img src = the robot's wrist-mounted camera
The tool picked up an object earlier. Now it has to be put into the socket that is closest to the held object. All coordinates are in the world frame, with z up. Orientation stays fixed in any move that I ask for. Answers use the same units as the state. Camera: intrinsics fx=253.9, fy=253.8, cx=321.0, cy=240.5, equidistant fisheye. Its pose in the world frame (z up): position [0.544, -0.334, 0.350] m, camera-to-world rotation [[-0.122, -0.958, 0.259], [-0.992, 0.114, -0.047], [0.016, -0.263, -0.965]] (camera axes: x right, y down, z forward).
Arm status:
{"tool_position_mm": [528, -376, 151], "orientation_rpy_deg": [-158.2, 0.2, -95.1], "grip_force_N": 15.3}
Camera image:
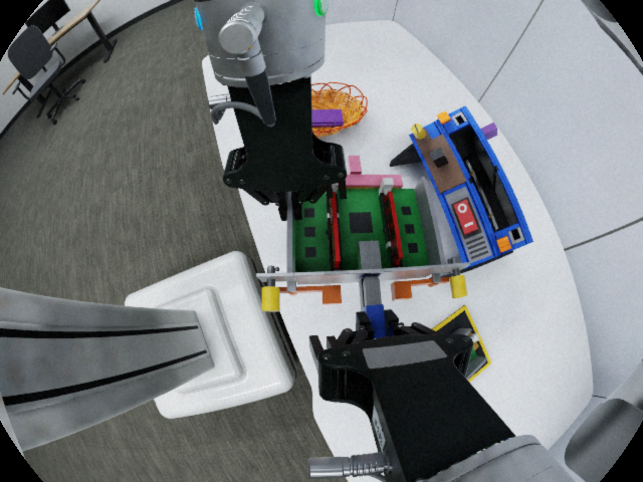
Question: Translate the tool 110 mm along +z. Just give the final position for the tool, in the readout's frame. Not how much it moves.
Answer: [528, -376, 261]
